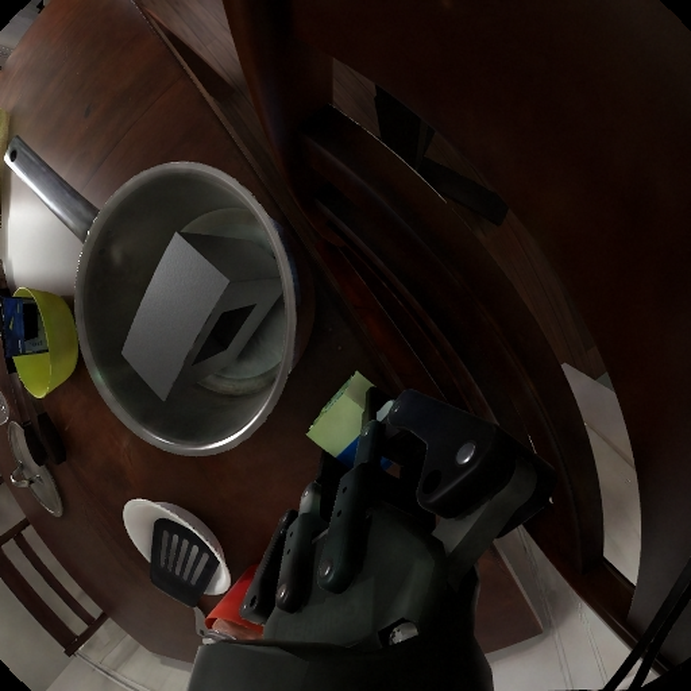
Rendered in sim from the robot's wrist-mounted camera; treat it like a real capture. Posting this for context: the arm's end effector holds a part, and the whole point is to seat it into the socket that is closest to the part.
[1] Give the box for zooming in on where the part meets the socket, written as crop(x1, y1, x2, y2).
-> crop(120, 220, 370, 470)
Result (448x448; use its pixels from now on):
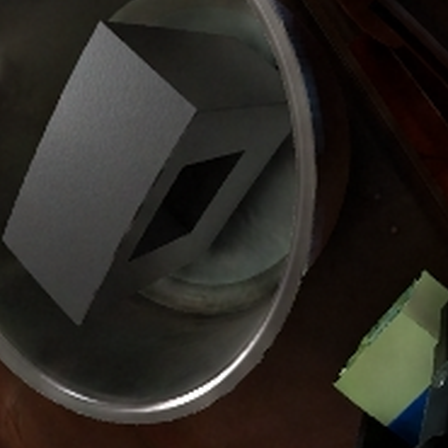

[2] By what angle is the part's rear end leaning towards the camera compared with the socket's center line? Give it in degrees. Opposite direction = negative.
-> 0

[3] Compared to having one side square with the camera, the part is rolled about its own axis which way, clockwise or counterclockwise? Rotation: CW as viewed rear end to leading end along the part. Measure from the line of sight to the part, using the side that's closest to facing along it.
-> Counterclockwise

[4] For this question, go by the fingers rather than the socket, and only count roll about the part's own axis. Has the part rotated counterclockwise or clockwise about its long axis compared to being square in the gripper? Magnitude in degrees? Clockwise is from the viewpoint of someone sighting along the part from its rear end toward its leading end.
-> 1 degree clockwise

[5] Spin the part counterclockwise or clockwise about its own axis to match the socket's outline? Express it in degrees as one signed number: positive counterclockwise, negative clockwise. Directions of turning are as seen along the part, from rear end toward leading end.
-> -2

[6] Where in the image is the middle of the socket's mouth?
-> [187, 203]

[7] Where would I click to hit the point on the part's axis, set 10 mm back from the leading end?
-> [407, 347]

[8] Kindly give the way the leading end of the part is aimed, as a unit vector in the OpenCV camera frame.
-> [-0.77, -0.64, 0.00]

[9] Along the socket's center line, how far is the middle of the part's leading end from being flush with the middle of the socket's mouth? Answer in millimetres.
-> 67.1 mm

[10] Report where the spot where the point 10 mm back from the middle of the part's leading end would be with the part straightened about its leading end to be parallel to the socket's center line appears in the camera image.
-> [406, 347]

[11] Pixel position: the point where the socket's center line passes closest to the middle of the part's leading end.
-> [355, 353]
